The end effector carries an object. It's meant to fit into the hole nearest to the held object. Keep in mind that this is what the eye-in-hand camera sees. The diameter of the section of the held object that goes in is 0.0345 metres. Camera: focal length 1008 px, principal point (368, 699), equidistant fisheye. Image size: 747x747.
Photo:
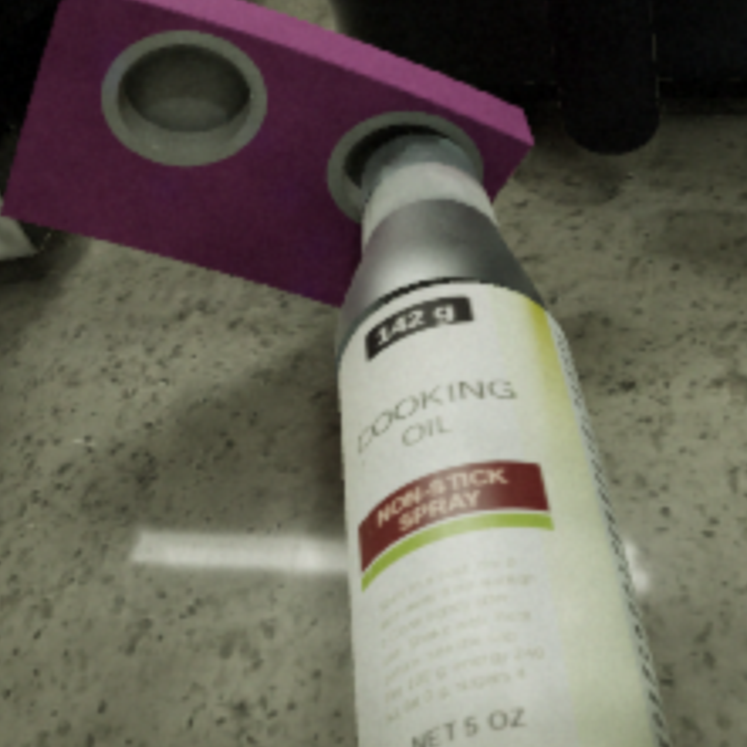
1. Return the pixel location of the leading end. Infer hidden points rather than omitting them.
(418, 180)
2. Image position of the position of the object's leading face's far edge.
(424, 226)
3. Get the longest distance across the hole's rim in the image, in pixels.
127 px
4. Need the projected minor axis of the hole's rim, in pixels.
100 px
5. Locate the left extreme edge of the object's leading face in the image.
(361, 188)
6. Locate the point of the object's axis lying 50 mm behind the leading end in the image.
(436, 275)
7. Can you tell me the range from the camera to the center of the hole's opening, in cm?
30.6 cm
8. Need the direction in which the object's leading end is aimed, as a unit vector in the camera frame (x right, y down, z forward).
[-0.05, -0.86, 0.51]
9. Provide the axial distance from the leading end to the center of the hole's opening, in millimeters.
1.2 mm
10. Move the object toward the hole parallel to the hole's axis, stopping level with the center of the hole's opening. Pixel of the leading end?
(418, 178)
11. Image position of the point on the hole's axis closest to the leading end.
(405, 177)
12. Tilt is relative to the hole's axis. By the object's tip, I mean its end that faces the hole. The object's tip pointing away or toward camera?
away
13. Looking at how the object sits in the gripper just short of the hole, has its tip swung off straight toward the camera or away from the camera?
Its tip has swung 4° away from the camera.
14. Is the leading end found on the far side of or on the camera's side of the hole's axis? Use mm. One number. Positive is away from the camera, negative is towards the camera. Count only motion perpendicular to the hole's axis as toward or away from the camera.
+1.6
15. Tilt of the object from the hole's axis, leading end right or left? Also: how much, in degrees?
Left, 1°
